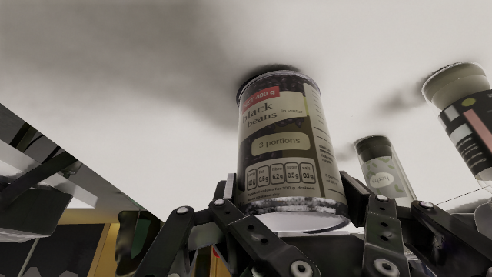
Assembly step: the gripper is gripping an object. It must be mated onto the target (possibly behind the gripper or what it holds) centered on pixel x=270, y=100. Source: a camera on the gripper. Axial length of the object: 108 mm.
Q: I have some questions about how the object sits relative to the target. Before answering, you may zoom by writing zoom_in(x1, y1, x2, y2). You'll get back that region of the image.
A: zoom_in(180, 37, 420, 277)
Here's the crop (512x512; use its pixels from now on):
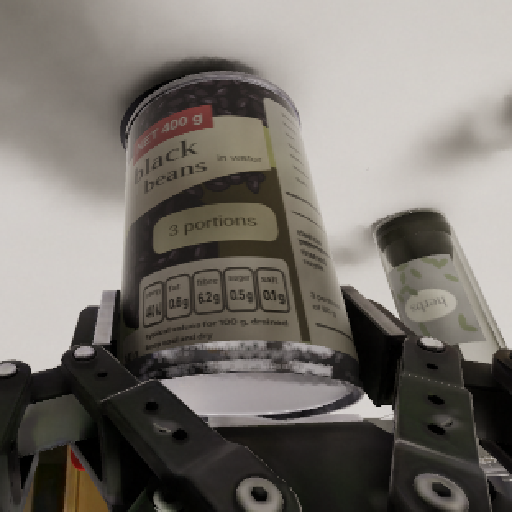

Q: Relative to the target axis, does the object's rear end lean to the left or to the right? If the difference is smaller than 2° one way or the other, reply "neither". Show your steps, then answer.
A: Leading end at (210, 140)
50 mm back along its center line: (220, 239)
If it were straight, that would be at (222, 239)
The difference has a component of 2.3 px to the left
At about 2.7 px/mm, that's 2.3 / 2.7 = 0.9 mm
Its rear end leans asin(0.9 / 50) = 1° that way, so its leading end points to the right
Answer: neither

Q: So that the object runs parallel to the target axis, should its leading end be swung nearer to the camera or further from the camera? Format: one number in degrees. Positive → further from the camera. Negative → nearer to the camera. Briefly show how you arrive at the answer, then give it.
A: Leading end at (210, 140)
50 mm back along its center line: (220, 239)
If it were straight, that would be at (222, 239)
The difference has a component of 1.0 px nearer to the camera
At about 1.32 px/mm, that's 1.0 / 1.32 = 0.8 mm
Its rear end leans asin(0.8 / 50) = 1° that way, so its leading end points further from the camera
Answer: -1

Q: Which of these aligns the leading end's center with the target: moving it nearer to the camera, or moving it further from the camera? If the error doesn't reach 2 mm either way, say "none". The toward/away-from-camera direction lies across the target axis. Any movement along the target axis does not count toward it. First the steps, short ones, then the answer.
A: Leading end at (210, 140), target at (193, 135)
Gap along the axis ≈ 9.3 mm
Pushed straight on, it lands at (208, 125)
Its miss has a component of 8.2 px nearer to the camera
Scale that way ≈ 1.54 px/mm
Offset = 8.2 / 1.54 = 5.3 mm
Answer: Further

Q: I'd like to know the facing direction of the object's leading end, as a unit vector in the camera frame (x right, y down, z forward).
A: [0.01, -0.83, 0.55]
